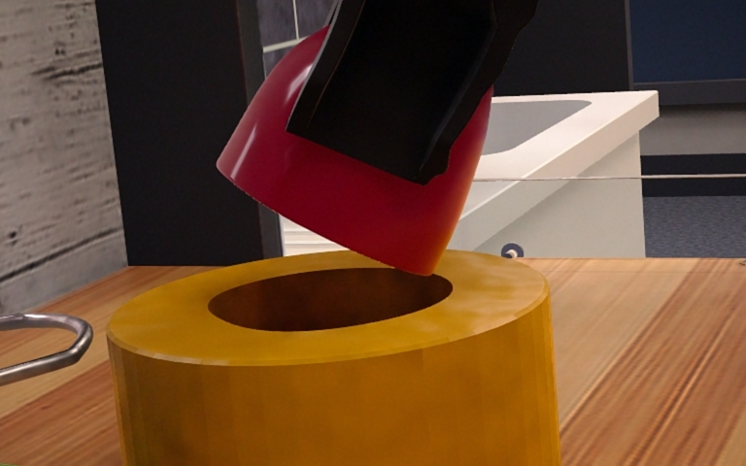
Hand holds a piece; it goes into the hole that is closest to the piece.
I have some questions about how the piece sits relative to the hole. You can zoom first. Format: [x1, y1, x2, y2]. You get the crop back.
[90, 6, 550, 466]
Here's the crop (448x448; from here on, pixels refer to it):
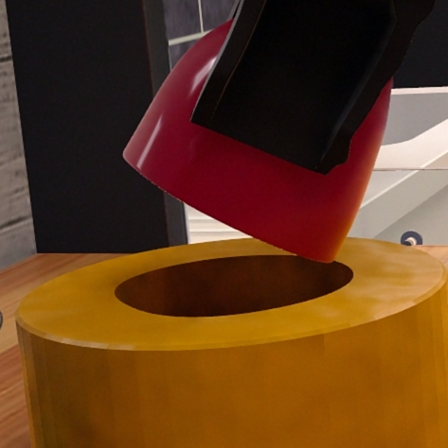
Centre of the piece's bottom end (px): (225, 207)
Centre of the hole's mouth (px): (231, 283)
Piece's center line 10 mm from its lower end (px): (250, 157)
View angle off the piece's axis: 83°
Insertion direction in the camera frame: [0.09, 0.98, 0.20]
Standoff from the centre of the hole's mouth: 0.0137 m

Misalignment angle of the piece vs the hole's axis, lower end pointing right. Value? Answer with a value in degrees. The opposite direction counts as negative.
-32

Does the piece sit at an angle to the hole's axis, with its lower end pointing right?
No

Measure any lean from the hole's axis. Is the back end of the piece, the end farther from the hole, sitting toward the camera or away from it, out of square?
Away from it

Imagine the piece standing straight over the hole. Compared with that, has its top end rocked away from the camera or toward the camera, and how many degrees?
Away from the camera, 3 degrees.
